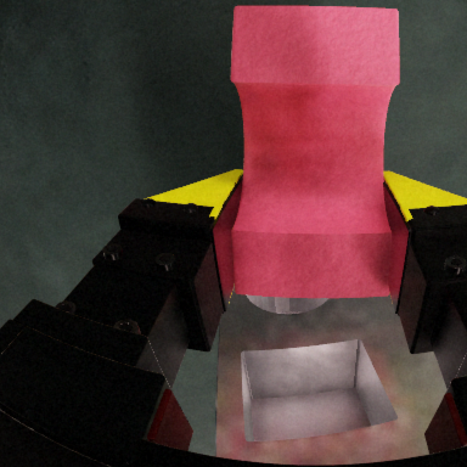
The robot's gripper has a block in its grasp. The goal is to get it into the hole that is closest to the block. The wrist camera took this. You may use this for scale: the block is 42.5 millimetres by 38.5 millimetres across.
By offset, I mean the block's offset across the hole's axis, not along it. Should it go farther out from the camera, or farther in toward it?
Farther in toward the camera, 19.1 mm.
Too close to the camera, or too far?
Too far.
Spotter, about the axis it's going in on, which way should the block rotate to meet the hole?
Counterclockwise
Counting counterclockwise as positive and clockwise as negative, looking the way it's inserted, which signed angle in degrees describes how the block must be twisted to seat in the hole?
10°
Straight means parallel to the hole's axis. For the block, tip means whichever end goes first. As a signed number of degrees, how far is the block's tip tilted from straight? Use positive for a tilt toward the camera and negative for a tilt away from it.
+7°
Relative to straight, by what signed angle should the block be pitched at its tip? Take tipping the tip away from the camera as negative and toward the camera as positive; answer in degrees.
-7°
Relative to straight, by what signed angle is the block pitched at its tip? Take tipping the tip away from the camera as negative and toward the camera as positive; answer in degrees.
+7°
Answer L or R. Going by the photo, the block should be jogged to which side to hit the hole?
L
